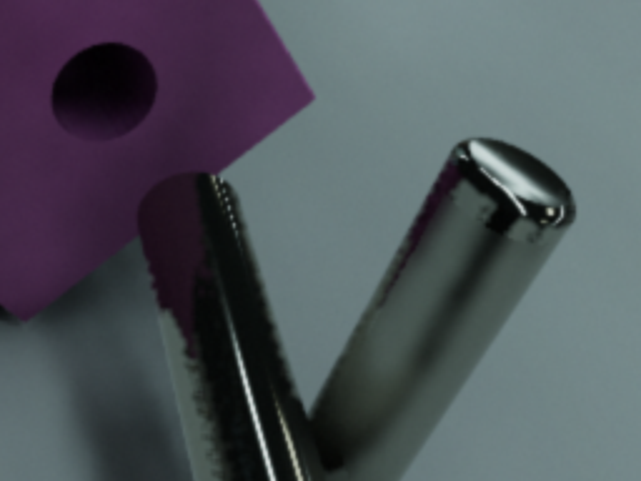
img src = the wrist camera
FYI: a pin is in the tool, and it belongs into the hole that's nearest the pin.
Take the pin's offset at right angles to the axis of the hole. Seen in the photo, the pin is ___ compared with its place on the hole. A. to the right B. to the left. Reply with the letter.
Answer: A

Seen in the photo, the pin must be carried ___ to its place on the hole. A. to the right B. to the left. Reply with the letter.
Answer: B

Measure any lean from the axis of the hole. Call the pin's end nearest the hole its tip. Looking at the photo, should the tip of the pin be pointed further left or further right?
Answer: It should be pointed further left.

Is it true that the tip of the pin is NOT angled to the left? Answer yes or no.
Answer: yes

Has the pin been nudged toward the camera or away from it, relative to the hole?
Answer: Away from it
